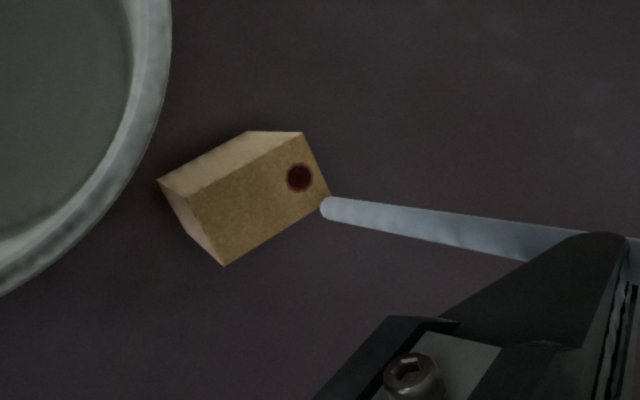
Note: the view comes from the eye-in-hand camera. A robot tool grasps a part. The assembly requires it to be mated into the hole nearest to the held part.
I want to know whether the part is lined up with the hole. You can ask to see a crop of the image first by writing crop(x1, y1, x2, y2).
crop(250, 140, 380, 270)
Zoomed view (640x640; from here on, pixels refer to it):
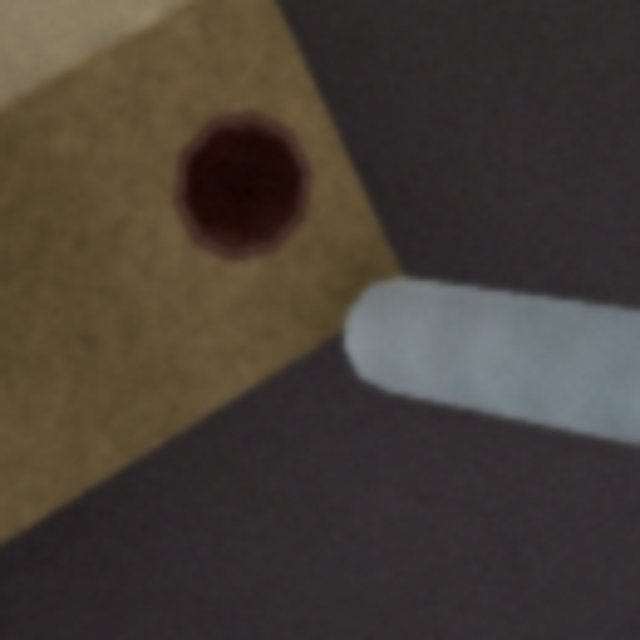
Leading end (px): [386, 333]
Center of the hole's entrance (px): [243, 186]
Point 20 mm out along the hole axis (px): [407, 222]
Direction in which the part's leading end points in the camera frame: [-0.51, -0.08, 0.86]
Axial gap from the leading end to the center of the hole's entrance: 0.9 mm
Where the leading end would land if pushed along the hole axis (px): [379, 331]
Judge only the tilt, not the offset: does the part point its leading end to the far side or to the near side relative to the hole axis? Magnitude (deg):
4.2° to the near side
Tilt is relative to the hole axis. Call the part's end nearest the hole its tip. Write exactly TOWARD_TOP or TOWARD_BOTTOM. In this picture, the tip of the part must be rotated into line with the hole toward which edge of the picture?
TOWARD_TOP
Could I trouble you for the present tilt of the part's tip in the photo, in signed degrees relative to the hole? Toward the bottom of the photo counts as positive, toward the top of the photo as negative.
+3.7°
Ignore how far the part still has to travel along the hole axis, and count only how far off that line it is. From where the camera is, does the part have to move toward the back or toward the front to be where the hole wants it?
front
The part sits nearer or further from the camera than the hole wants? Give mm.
Further, 10.4 mm.
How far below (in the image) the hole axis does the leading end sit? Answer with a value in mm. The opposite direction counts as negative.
+5.8
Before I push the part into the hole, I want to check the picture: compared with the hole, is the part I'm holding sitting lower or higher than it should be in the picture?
lower
